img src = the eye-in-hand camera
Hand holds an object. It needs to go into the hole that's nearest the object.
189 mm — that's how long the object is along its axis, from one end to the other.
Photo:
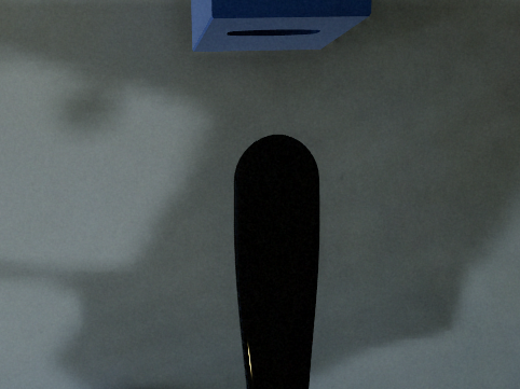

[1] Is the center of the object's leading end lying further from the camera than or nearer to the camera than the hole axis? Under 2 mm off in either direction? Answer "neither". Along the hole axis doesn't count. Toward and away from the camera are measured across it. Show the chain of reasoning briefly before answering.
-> Leading end at x=277, y=134, hole at x=273, y=32
Gap along the axis ≈ 24.1 mm
Pushed straight in, it lands at x=276, y=19
Its miss has a component of 12.8 px nearer to the camera
Scale that way ≈ 1.06 px/mm
Offset = 12.8 / 1.06 = 12.1 mm
Final answer: nearer
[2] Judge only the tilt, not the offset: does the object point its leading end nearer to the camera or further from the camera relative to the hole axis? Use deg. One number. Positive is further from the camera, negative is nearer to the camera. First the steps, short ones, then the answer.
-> If it were straight, the object would be seen about 86° from end-on
It's seen about 83° from end-on
Its rear end leans 86 - 83 = 3° nearer to the camera, so its leading end points further from the camera
Final answer: 3
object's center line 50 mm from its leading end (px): x=274, y=354
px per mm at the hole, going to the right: 4.3
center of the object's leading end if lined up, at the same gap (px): x=273, y=138
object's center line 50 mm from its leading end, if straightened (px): x=277, y=352
